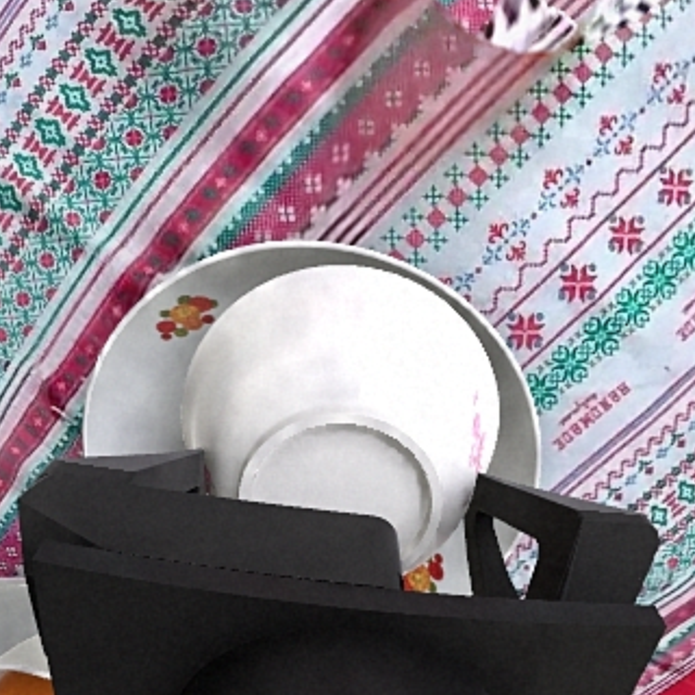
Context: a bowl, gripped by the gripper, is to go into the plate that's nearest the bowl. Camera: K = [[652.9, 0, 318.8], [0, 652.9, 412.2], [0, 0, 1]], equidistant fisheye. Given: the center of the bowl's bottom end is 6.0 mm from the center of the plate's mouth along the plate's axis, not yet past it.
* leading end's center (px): (340, 424)
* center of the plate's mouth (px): (304, 480)
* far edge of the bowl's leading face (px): (316, 555)
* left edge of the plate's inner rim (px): (86, 439)
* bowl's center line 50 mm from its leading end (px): (340, 495)
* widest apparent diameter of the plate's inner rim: 450 px
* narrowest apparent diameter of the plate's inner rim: 391 px
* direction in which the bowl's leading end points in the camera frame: [0.03, -0.37, 0.93]
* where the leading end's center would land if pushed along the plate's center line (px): (341, 416)
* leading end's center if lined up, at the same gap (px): (302, 488)
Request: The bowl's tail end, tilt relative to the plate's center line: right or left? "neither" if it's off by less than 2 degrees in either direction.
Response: right
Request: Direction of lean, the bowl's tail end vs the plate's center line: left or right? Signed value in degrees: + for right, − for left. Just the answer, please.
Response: 3
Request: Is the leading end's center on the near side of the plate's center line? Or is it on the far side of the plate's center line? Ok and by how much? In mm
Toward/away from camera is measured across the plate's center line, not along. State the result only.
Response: near side, 28.5 mm
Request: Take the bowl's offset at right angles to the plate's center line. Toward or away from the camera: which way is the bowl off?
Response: Toward the camera
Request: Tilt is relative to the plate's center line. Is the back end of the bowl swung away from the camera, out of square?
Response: No
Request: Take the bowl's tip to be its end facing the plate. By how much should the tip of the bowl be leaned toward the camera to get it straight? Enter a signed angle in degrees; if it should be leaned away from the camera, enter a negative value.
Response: 4°
